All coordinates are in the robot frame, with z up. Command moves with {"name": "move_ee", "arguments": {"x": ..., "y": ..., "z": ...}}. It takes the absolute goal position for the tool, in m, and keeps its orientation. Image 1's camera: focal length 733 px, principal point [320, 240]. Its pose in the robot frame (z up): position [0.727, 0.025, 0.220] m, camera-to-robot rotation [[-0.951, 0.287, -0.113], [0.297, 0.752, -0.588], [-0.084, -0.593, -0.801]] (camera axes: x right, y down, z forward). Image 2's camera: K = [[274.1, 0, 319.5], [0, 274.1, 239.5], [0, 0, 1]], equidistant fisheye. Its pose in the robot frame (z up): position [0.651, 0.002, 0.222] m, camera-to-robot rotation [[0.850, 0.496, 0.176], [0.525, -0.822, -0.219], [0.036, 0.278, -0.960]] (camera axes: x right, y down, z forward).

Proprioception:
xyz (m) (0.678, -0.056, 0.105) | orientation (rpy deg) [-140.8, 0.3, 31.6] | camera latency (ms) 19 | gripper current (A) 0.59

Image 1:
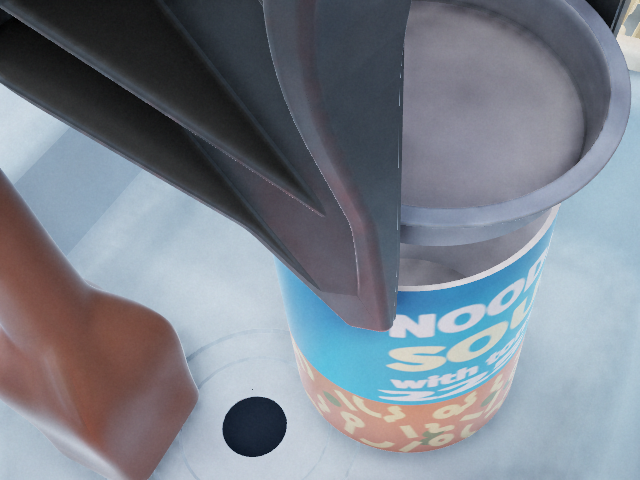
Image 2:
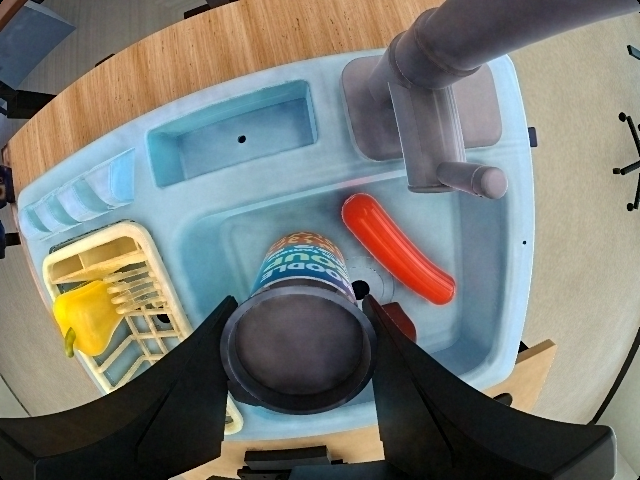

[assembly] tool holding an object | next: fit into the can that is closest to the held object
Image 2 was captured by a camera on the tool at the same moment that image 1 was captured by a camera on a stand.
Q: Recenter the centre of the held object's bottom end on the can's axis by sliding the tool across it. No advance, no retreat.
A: {"name": "move_ee", "arguments": {"x": 0.680, "y": -0.059, "z": 0.105}}
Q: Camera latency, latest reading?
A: 19 ms
